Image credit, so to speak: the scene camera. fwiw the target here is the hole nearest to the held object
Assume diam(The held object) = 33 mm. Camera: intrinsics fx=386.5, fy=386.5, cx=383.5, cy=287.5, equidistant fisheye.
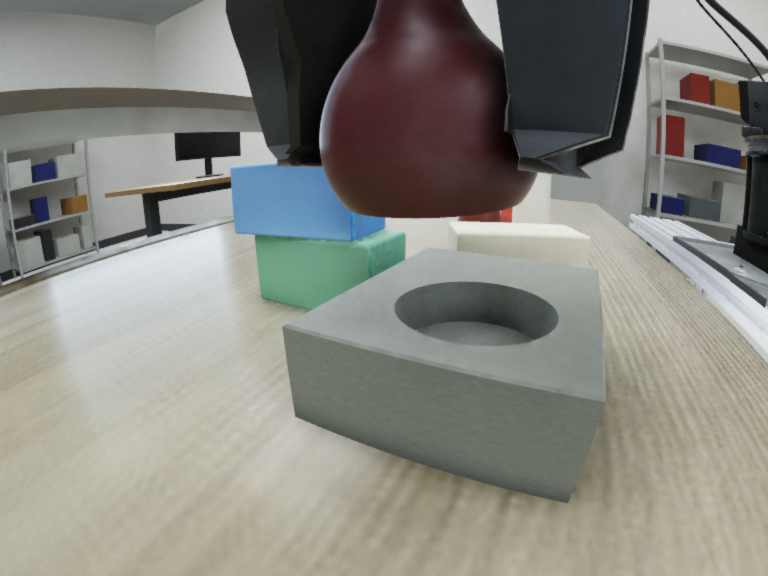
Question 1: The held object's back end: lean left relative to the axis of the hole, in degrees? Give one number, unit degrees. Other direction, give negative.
+3
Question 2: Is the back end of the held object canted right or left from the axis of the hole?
left
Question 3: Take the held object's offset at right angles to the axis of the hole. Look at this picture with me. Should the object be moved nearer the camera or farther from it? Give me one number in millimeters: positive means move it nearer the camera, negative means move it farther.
-24.5 mm
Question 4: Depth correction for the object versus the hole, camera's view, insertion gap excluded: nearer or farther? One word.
farther
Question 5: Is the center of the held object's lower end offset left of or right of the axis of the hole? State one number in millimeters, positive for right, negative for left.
-8.9
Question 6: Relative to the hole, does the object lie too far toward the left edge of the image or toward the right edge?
It lies too far toward the left edge.
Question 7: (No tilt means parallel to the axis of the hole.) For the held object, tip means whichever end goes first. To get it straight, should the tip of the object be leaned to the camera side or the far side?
Lean it 6° to the camera side.
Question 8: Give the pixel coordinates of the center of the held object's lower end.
(434, 196)
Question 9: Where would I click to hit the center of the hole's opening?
(477, 307)
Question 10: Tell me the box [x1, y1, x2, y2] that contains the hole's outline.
[394, 281, 558, 345]
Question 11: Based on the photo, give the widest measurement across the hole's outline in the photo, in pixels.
165 px
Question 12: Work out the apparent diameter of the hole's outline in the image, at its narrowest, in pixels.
63 px
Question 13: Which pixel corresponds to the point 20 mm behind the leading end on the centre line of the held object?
(425, 67)
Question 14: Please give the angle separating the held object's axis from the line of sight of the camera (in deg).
79°
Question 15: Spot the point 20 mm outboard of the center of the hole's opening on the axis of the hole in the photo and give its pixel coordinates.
(482, 222)
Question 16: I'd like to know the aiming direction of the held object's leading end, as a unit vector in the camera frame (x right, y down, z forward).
[0.09, 0.91, 0.41]
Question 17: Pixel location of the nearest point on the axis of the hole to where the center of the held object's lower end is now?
(483, 187)
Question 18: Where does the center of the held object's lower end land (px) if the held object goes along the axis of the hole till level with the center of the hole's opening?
(429, 355)
